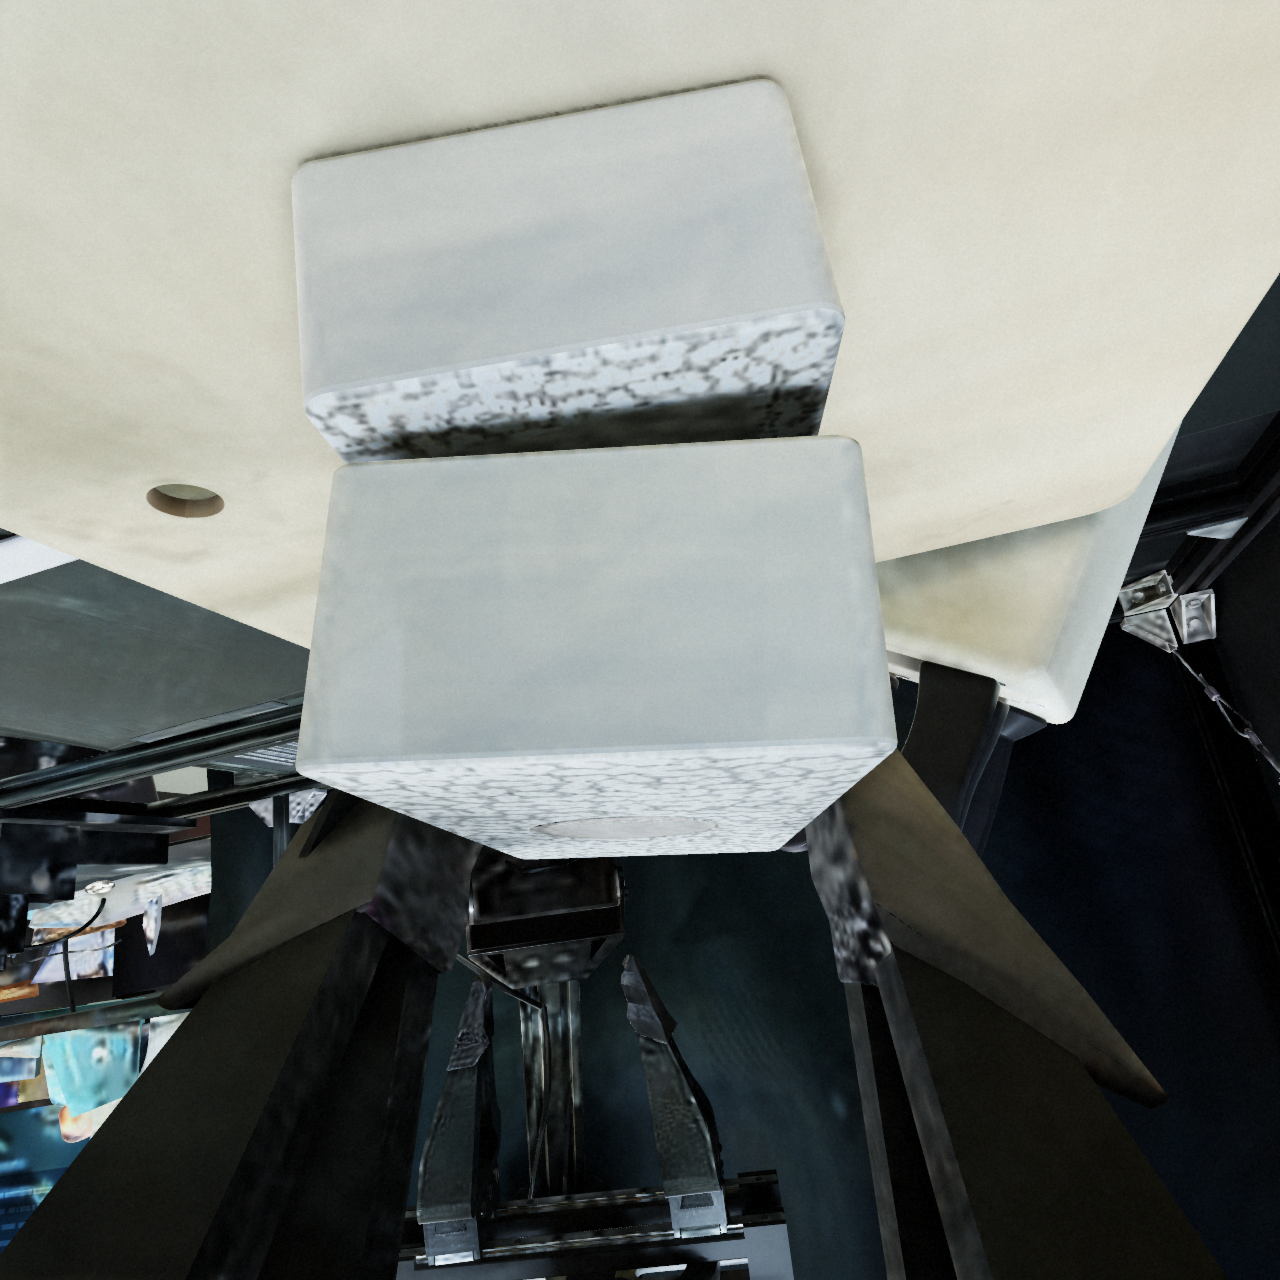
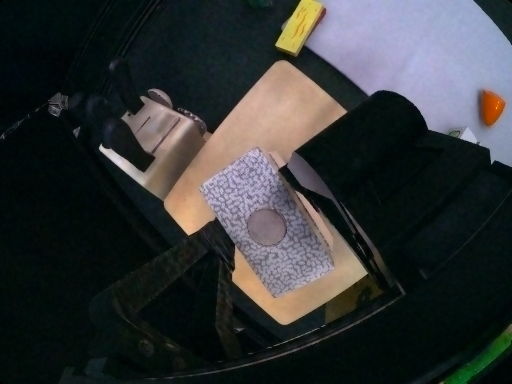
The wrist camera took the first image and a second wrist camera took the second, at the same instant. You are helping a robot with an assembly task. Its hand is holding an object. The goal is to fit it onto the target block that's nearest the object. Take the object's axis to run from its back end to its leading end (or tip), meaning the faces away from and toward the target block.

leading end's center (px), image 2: (272, 218)

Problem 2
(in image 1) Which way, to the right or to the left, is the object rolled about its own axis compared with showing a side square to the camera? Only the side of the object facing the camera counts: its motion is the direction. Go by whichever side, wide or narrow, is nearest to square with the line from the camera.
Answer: left
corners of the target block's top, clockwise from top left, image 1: (278, 398), (859, 302), (770, 643), (518, 682)
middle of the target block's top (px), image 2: (276, 220)

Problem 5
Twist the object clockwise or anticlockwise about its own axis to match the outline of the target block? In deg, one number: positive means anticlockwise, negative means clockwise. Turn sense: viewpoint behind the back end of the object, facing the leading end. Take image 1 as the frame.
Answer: +1

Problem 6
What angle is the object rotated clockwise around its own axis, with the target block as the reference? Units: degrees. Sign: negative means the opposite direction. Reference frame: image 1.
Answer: +1

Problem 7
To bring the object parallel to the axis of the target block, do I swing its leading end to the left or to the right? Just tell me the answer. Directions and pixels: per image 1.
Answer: left

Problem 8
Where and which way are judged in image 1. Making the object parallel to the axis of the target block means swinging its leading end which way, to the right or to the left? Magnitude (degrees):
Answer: left, 6°
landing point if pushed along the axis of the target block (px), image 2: (274, 215)
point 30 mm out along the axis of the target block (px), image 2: (263, 240)
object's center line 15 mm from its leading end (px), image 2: (268, 226)
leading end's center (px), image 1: (627, 626)
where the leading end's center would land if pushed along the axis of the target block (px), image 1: (620, 580)

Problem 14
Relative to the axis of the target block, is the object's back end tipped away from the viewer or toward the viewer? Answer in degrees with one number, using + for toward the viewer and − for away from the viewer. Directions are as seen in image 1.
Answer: +1
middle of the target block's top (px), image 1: (620, 568)

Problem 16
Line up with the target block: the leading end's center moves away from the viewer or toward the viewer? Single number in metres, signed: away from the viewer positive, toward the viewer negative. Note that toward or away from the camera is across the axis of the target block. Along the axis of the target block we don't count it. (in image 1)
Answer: -0.0030

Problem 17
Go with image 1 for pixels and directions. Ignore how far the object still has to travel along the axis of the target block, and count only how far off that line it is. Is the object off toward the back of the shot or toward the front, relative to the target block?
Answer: Toward the back
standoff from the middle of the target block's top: 0.0054 m
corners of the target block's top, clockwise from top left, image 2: (219, 185), (268, 149), (335, 254), (283, 279)
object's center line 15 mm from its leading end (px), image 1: (630, 766)
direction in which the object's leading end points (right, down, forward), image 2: [0.19, -0.15, 0.97]
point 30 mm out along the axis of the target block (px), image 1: (661, 860)

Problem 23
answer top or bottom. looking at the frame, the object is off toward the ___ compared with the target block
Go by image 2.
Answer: top
